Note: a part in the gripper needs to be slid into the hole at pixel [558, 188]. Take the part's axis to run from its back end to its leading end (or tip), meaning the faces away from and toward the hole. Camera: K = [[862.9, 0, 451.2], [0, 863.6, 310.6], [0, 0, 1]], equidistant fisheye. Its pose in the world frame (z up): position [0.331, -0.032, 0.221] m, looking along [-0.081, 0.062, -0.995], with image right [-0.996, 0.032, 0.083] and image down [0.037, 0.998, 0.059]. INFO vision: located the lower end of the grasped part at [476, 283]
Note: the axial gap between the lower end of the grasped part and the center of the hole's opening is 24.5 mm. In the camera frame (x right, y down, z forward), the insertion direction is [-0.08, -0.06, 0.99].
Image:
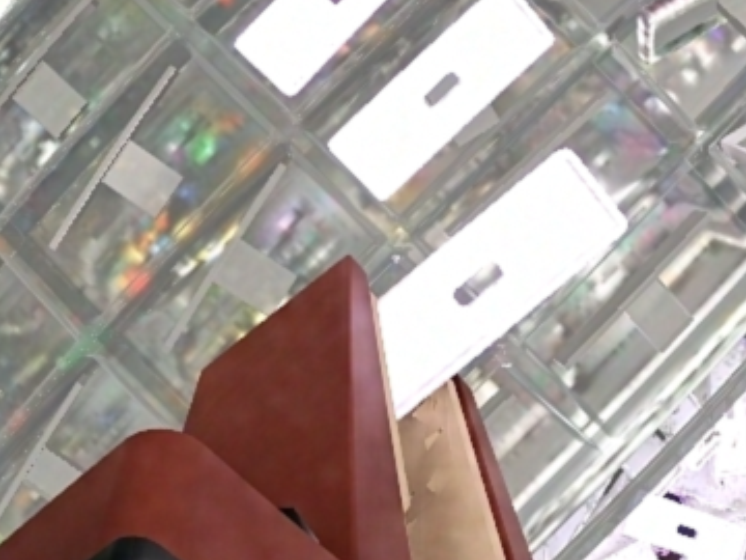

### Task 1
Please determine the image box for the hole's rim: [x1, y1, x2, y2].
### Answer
[408, 44, 697, 338]

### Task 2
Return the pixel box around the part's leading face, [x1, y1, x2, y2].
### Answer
[326, 145, 624, 417]

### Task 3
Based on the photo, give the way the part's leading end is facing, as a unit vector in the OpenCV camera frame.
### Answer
[-0.08, -0.16, 0.98]

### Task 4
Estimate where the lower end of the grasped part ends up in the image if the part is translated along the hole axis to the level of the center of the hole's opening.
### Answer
[457, 278]

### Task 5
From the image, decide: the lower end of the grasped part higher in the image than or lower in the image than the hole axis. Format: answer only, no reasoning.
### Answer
Lower

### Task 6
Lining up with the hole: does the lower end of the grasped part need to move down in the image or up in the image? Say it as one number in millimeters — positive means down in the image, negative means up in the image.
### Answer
-13

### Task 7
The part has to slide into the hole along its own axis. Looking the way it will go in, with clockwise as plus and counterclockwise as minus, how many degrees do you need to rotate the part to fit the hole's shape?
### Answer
-5.2°

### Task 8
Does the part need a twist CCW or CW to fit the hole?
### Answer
It needs a 5.2° twist CCW.

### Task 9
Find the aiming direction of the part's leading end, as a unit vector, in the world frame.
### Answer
[-0.01, -0.10, -0.99]

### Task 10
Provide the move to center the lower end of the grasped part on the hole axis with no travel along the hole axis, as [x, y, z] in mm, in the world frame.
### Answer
[-15.3, -12.8, 0.0]

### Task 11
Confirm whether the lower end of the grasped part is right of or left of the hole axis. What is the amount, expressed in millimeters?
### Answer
Left, 15 mm

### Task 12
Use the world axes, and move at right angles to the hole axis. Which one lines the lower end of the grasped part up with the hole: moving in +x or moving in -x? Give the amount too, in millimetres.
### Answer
-x, 15 mm

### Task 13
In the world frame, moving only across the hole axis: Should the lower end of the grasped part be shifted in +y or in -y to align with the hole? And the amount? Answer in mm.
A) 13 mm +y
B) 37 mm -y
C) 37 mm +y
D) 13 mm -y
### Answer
D

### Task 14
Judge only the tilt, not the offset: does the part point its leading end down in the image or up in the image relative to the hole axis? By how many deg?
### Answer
Up, 5.8°

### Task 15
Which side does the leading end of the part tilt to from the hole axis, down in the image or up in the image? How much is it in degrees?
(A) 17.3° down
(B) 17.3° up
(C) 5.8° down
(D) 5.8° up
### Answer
D
